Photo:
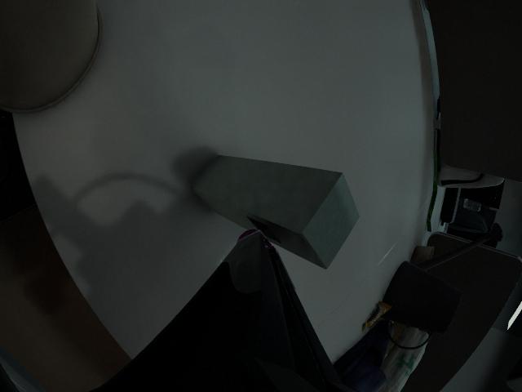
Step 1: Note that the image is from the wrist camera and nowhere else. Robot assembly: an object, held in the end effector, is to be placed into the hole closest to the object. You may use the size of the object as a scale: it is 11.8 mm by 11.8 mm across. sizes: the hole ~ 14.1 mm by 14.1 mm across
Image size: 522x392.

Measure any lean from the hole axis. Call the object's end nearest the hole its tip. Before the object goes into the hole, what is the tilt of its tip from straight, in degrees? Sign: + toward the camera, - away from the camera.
+11°
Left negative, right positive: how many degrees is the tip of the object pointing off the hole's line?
9°
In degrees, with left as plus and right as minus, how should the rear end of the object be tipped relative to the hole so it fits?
-9°
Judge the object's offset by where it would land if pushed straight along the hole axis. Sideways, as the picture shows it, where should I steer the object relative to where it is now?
Further left
